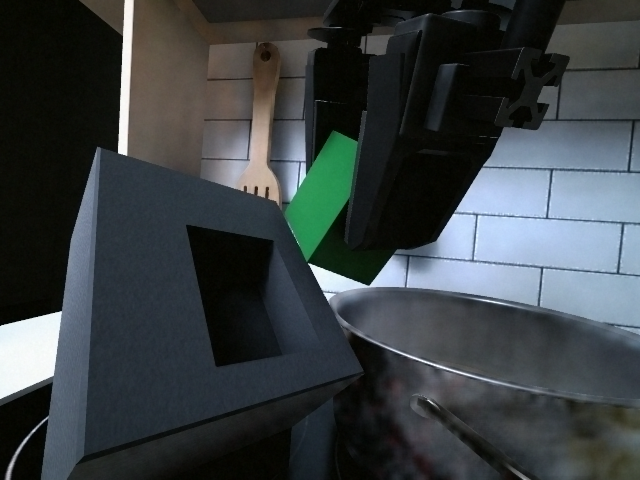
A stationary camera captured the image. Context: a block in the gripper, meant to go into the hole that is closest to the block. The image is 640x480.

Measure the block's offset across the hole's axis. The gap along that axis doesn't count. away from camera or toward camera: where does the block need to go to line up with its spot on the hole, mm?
toward camera, 32.8 mm
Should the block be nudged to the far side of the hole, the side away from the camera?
No
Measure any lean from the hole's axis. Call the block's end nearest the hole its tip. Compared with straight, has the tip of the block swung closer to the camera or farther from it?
closer
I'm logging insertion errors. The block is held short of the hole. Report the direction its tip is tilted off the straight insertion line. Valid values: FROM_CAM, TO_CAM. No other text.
TO_CAM
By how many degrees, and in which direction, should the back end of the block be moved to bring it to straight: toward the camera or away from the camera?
9°, toward the camera
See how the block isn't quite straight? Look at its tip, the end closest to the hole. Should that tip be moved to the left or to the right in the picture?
Left
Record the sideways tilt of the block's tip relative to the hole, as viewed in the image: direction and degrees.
Right, 7°
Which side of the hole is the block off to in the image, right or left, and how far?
Right, 9.3 mm
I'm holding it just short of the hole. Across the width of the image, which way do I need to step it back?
To the left.
